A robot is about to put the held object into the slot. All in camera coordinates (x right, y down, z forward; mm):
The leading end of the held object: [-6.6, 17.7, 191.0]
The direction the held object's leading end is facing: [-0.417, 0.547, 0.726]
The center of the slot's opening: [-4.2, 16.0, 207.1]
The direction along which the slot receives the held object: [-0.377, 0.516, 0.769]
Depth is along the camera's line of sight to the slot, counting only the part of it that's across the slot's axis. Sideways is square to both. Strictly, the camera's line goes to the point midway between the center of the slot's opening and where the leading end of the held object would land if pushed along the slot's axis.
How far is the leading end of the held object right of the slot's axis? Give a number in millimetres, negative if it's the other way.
0
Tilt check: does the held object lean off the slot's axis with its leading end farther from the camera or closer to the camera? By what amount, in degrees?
4 degrees closer
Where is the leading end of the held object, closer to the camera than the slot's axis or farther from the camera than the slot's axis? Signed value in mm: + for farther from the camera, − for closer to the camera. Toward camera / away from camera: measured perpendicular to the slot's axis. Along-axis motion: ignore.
-12
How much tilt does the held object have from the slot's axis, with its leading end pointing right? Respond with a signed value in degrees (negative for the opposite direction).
-1
